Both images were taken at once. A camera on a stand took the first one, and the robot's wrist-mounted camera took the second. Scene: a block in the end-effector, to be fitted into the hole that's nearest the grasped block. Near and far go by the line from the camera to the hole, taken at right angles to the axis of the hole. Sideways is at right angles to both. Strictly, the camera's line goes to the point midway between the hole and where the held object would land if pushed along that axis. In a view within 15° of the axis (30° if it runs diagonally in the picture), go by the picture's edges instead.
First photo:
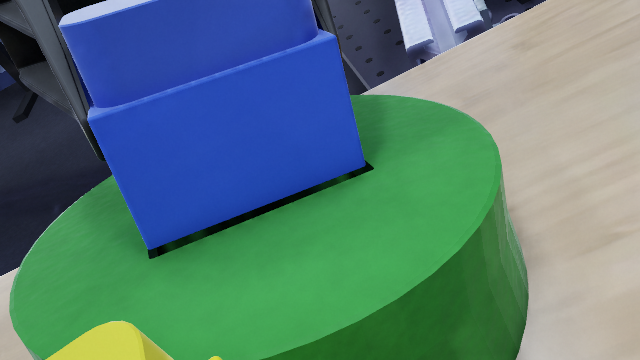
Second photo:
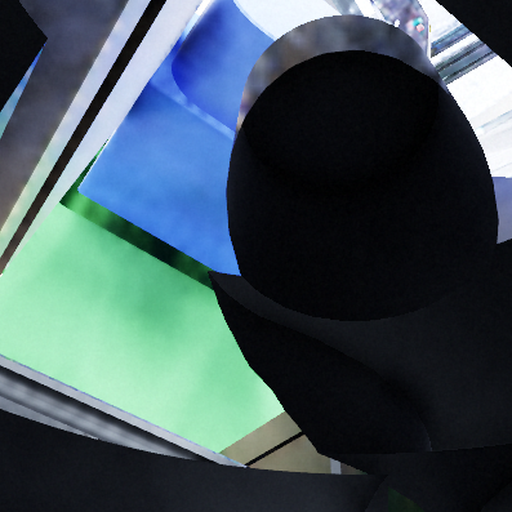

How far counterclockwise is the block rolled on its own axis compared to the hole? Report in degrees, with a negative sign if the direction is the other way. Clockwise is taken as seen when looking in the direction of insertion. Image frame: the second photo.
0

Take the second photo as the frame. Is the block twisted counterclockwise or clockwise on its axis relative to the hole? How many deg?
0°

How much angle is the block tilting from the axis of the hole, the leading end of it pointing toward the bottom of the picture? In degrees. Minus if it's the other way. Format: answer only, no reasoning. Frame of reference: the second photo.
+1

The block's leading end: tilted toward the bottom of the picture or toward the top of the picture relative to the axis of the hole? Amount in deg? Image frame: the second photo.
1° down

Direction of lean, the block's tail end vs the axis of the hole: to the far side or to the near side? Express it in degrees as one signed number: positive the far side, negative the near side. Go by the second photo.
+1

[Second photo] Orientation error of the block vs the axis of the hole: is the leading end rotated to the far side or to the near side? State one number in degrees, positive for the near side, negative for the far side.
+1

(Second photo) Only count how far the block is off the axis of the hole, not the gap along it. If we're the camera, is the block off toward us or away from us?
away from us

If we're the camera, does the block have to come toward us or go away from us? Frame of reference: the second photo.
toward us
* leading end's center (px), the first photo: (249, 184)
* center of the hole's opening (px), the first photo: (252, 189)
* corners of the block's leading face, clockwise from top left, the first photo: (141, 201), (328, 131), (367, 166), (148, 251)
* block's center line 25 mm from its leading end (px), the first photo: (222, 107)
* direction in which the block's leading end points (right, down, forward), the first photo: [0.24, 0.85, 0.46]
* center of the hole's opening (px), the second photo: (197, 220)
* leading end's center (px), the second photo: (205, 212)
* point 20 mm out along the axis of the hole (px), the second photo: (238, 181)
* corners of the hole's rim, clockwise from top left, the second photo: (113, 114), (298, 232), (284, 330), (57, 202)
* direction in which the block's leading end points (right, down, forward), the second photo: [-0.55, 0.53, 0.65]
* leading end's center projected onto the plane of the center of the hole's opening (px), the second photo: (201, 216)
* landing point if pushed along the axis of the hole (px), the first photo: (251, 192)

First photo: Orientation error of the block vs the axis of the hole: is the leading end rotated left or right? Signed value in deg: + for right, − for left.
-1

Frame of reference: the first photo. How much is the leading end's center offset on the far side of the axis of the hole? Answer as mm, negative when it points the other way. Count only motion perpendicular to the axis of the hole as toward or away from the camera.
-1.7

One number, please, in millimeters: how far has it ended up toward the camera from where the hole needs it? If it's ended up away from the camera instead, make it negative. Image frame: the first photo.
+1.7 mm
